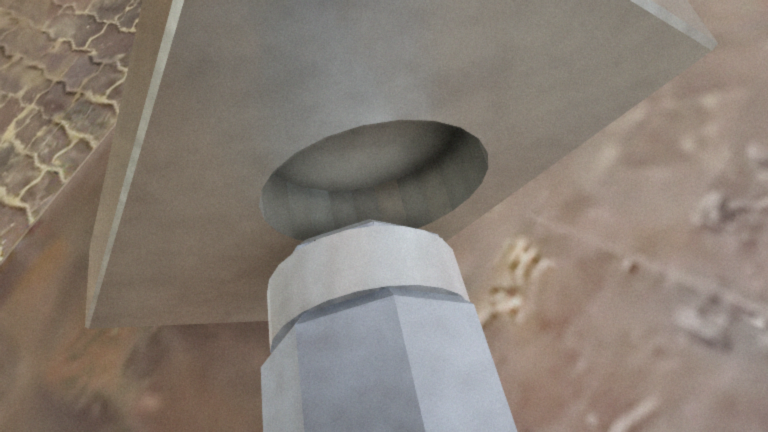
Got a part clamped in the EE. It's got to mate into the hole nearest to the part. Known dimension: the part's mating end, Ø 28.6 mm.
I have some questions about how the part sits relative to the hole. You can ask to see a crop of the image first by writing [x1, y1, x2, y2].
[250, 22, 660, 432]
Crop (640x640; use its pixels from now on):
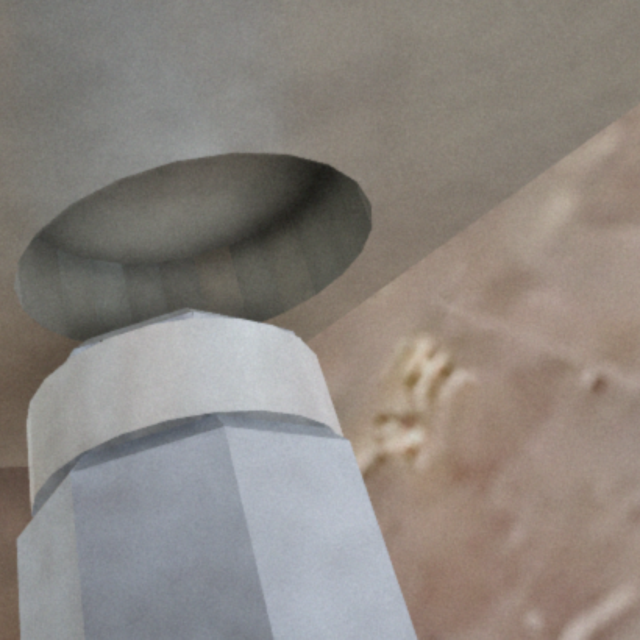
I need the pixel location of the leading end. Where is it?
(173, 382)
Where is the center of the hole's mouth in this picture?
(198, 268)
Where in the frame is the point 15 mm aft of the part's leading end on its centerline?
(200, 525)
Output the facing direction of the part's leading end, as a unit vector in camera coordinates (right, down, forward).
[-0.19, -0.78, 0.60]
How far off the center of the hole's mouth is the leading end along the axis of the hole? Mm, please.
6.3 mm
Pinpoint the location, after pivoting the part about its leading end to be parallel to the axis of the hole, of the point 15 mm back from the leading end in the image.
(204, 533)
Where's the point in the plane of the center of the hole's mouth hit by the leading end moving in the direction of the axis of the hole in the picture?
(161, 326)
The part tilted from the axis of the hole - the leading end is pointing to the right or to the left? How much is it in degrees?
0°
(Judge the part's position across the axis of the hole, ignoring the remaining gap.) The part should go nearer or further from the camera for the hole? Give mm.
Nearer, 10.5 mm.
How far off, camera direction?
10.5 mm too far from the camera.
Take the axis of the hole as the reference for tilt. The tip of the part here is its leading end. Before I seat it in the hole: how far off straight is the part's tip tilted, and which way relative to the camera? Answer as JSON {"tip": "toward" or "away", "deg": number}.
{"tip": "away", "deg": 11}
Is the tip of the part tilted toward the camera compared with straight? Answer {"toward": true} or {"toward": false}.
{"toward": false}
